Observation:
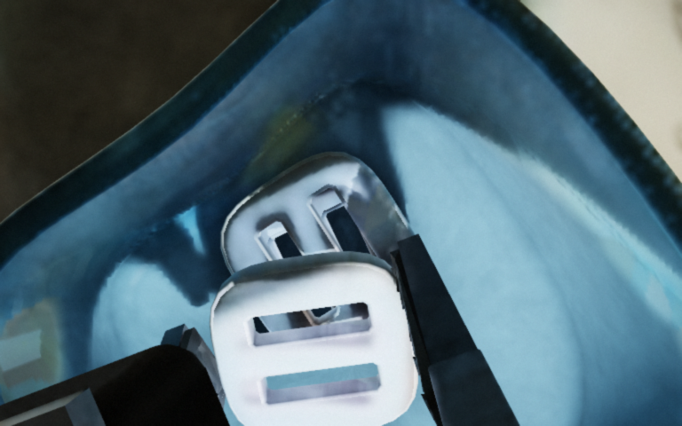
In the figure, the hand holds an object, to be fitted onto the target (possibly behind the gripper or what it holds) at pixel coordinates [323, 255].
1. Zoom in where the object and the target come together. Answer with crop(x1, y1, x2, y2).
crop(140, 36, 530, 426)
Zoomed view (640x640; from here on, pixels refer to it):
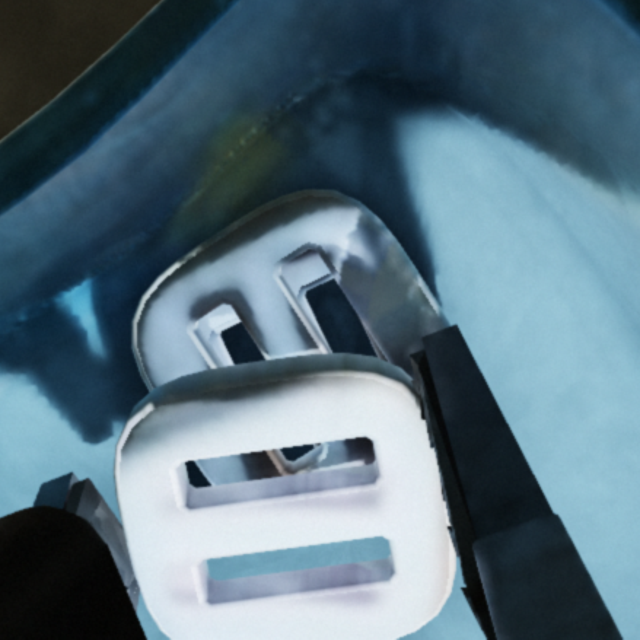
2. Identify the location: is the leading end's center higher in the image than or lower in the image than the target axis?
Lower
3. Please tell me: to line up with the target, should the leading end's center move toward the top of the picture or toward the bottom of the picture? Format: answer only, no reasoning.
Up
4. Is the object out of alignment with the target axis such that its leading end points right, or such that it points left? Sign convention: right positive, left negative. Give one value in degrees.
1
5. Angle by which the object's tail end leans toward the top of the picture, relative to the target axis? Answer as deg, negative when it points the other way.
-13
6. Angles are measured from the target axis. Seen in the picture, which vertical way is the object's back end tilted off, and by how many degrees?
Down, 13°
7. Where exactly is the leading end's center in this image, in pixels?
(289,499)
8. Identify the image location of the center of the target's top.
(301,359)
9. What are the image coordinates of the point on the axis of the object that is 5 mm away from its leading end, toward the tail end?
(286,519)
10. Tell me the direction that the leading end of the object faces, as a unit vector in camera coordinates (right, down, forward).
[0.01, -0.29, 0.96]
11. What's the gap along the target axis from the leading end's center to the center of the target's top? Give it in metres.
Can't tell exactly from nearly end-on: about 0.001 to 0.015 m. A side view would settle it.
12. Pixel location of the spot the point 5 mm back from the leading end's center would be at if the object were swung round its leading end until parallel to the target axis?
(287,511)
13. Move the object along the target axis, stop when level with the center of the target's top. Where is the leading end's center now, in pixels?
(290,487)
